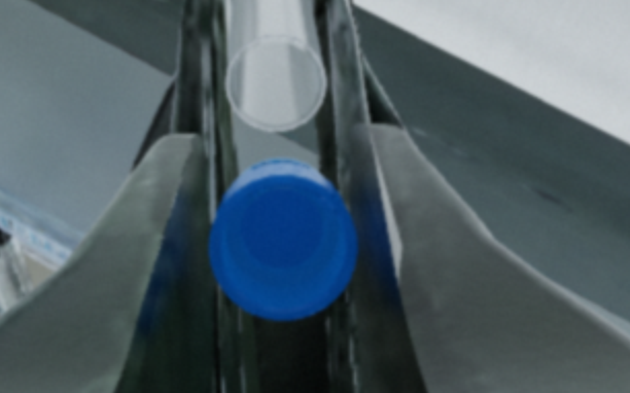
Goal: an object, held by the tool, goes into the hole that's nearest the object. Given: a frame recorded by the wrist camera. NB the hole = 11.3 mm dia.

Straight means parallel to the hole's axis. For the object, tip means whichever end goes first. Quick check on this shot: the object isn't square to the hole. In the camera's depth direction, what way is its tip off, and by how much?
Away from the camera, 9.8°
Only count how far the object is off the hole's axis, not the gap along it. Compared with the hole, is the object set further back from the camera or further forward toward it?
Further back
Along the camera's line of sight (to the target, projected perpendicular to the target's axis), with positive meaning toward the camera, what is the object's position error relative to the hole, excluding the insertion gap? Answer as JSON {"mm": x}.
{"mm": -2.8}
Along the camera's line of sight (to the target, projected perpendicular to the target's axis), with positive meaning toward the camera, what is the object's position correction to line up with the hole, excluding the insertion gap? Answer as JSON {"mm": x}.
{"mm": 2.8}
